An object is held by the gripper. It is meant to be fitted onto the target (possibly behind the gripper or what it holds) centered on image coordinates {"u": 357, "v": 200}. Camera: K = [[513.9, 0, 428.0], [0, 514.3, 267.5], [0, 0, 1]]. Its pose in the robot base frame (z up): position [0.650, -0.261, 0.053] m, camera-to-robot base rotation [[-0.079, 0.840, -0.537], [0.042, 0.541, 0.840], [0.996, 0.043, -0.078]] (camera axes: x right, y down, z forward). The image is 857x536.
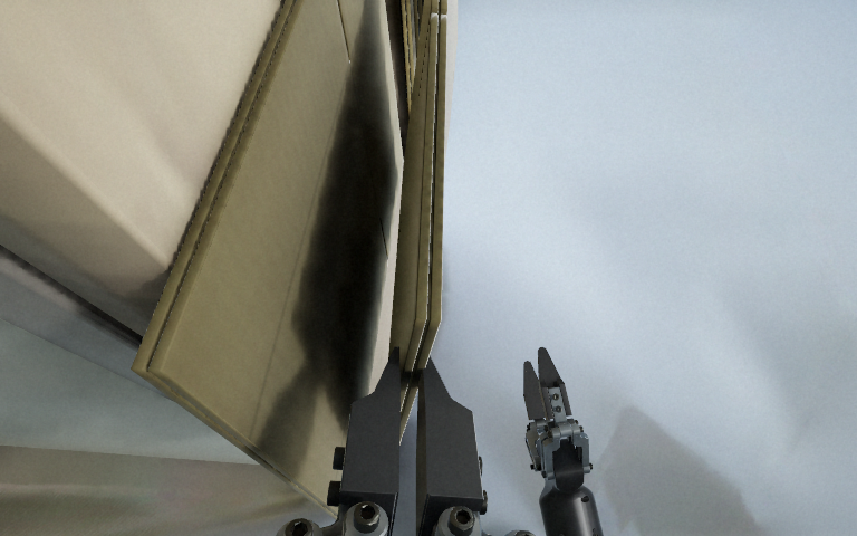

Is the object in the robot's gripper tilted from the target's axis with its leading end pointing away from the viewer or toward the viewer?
toward

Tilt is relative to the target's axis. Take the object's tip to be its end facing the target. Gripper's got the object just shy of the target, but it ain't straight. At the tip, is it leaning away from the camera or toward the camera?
Toward

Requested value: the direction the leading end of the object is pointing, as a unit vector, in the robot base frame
[0.05, -0.17, -0.98]

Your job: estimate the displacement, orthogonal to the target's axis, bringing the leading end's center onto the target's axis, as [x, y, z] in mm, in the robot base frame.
[-5.2, 1.6, 0.0]

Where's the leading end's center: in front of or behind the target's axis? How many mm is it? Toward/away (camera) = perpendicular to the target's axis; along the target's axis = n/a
Unclear from this view: somewhere between 8.0 mm in front and 4.0 mm behind. I'd look again from closer, or from another side.

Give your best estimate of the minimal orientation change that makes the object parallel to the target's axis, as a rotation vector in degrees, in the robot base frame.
[10, 3, 0]

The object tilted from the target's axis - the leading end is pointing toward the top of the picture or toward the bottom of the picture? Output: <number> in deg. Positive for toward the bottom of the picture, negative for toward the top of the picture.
-4

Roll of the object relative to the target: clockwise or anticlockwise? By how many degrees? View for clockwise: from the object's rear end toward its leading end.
0°
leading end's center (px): (404, 208)
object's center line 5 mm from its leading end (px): (414, 209)
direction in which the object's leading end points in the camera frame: [-0.99, -0.10, -0.09]
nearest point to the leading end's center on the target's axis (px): (406, 202)
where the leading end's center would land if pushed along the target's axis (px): (355, 206)
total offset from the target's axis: 5.5 mm
